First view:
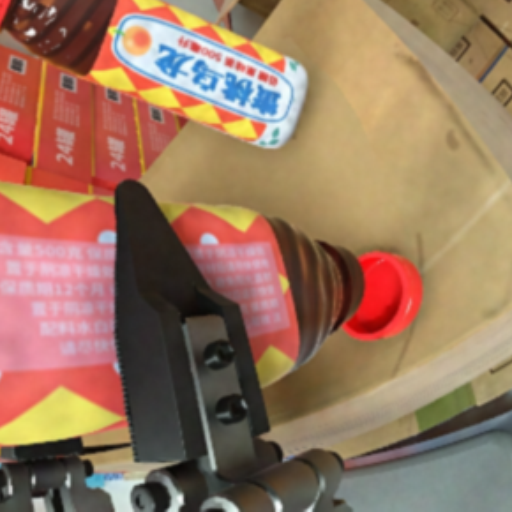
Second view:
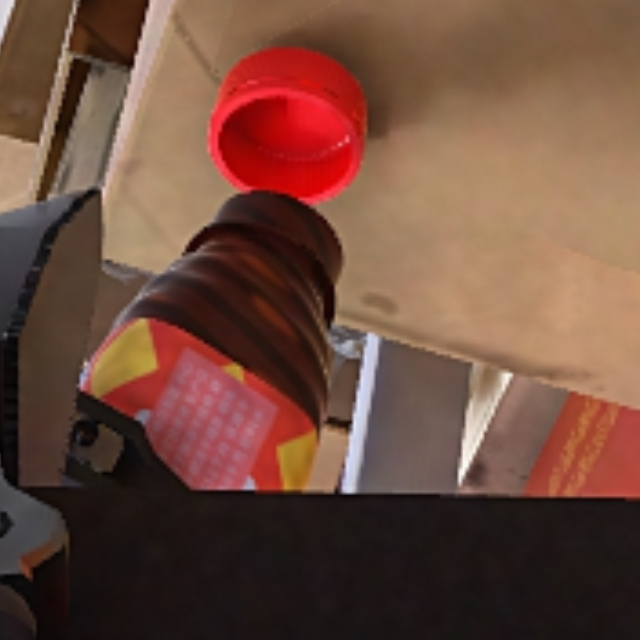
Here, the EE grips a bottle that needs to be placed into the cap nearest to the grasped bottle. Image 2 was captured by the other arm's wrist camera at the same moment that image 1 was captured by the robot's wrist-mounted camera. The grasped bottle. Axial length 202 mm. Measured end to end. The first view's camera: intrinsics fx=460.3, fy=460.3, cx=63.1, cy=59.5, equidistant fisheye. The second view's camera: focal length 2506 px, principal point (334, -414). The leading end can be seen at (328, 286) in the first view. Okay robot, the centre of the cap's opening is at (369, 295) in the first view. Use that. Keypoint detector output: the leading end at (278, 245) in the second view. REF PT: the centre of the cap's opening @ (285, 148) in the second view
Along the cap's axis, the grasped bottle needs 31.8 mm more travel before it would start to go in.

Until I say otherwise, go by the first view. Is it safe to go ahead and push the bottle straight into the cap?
No. Tilt the bottle's back end 10° up in the image and 7° away from the camera, pivoting on its leading end. Shift the bottle 3 mm down in the image. Then push it straight in.
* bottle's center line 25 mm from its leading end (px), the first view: (292, 294)
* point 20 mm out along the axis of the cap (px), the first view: (344, 294)
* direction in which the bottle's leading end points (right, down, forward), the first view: [0.89, 0.22, 0.39]
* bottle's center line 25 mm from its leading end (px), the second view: (243, 316)
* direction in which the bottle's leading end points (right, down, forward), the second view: [0.31, -0.44, 0.84]
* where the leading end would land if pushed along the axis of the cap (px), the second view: (293, 154)
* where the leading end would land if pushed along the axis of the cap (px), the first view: (369, 289)
